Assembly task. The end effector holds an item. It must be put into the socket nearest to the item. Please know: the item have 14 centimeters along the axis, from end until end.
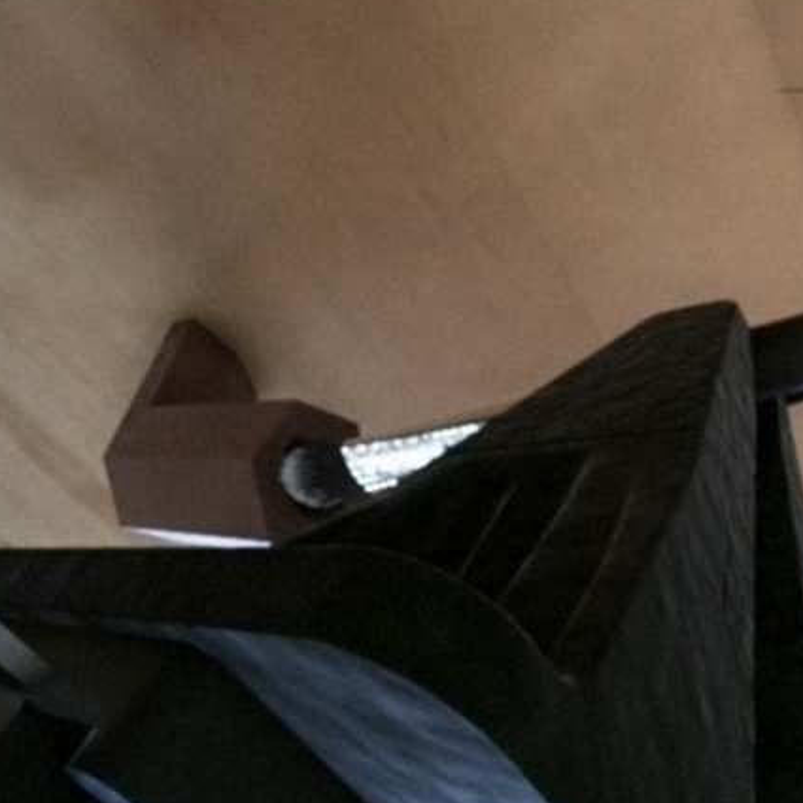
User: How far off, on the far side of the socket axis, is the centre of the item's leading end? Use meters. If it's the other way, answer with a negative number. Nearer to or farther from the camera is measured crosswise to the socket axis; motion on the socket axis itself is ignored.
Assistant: -0.009

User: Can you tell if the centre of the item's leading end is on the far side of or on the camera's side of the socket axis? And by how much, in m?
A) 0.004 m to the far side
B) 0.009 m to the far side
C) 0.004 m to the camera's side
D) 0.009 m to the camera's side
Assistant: D

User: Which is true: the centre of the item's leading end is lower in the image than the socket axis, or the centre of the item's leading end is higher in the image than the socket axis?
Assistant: lower

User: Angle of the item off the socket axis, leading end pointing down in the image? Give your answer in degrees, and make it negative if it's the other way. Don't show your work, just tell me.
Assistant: 12.0

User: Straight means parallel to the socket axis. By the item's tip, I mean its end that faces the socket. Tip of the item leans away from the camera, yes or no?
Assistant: No

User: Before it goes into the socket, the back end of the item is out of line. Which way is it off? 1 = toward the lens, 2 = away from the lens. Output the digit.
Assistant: 2
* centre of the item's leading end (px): (288, 485)
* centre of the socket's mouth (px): (315, 480)
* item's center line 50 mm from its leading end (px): (570, 412)
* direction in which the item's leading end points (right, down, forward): [-0.78, 0.20, 0.60]
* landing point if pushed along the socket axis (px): (272, 485)
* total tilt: 13.0°
